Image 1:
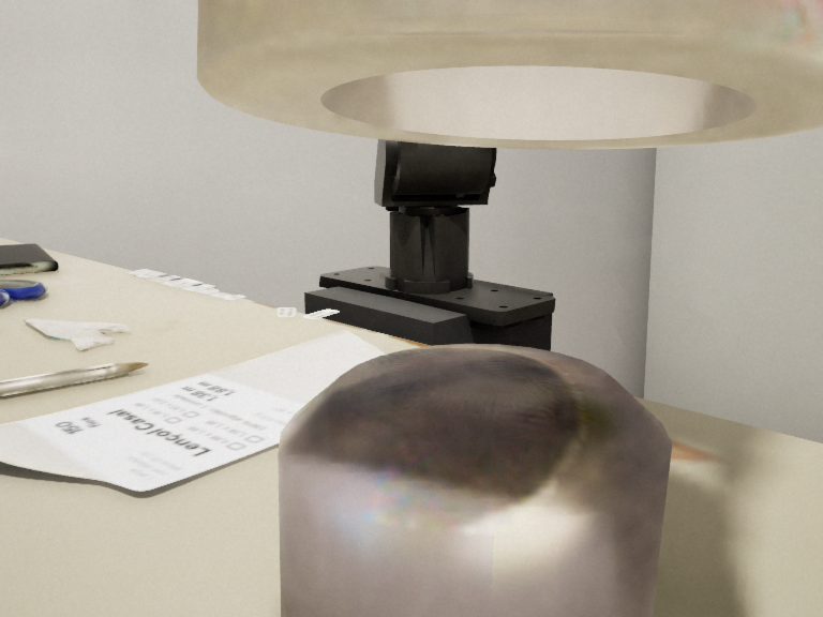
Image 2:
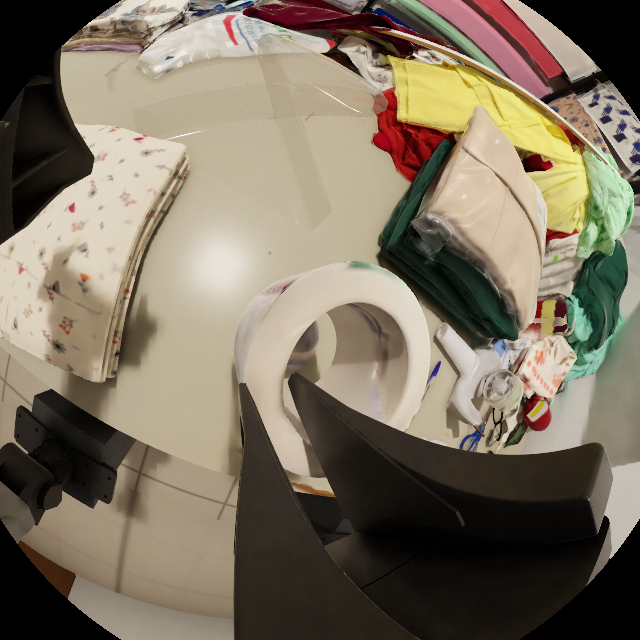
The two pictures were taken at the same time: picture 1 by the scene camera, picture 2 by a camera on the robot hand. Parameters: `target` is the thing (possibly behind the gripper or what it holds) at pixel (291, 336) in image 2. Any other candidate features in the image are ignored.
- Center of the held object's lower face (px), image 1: (533, 113)
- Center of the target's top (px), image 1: (480, 369)
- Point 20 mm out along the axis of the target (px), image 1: (483, 264)
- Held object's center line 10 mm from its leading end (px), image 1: (536, 56)
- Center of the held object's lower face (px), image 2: (298, 346)
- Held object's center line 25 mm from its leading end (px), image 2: (307, 352)
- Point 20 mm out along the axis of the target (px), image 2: (296, 336)
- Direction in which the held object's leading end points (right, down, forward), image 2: [-0.38, -0.09, 0.92]
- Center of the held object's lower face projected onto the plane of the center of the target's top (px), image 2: (284, 343)
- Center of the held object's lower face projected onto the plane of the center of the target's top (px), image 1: (523, 361)
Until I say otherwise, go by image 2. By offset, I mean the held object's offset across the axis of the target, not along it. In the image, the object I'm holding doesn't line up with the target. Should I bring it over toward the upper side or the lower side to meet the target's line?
upper
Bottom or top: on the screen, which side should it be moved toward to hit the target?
top
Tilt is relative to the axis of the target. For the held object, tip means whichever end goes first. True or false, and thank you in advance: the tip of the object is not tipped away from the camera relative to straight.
True
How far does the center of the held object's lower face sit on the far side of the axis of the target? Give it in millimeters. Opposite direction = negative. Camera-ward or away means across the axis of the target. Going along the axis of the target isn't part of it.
-5.4
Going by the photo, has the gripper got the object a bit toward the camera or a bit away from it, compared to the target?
A bit toward the camera, 5.4 mm.
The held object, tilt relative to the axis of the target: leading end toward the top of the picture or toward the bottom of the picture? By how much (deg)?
7 deg up
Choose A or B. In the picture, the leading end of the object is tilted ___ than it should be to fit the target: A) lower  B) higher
B
